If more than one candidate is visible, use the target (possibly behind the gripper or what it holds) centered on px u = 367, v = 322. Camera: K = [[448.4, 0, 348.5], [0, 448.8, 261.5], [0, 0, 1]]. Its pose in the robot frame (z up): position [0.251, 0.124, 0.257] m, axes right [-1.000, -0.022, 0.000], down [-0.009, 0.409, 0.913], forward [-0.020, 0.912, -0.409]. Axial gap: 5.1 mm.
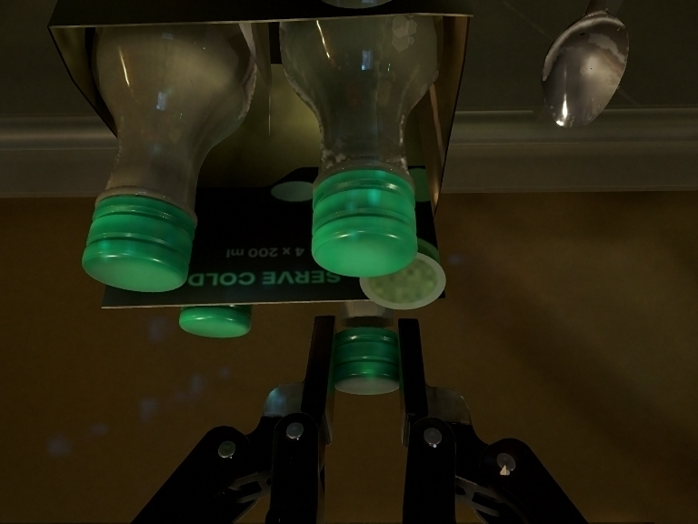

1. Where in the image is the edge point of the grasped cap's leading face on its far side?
x=366, y=351
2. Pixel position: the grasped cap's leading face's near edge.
x=366, y=325
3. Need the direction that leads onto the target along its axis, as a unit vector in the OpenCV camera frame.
[0.00, -0.91, 0.41]
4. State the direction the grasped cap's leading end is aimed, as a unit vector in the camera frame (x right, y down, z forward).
[0.03, -0.85, 0.52]
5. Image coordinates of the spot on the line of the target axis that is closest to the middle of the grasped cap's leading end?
x=367, y=336
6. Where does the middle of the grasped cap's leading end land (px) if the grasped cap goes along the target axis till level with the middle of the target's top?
x=366, y=325
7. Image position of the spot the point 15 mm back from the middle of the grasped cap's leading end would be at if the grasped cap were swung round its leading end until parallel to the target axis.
x=367, y=381
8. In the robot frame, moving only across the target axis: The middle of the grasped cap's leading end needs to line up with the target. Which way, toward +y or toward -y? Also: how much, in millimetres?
-y, 4 mm
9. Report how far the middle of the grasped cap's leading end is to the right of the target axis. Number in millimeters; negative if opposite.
0
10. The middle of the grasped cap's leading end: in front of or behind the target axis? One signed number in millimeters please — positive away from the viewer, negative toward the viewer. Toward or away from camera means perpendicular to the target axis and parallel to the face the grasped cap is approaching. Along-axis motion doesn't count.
4
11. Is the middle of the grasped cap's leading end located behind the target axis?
yes
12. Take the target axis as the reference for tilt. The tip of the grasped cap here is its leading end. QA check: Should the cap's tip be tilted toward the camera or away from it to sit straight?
The tip should be tilted 7° toward the camera.
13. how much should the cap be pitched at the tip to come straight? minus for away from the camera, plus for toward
+7°
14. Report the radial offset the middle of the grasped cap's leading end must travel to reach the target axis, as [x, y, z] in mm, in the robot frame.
[0.0, -4.0, 0.0]
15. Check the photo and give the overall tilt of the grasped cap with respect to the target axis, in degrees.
7°
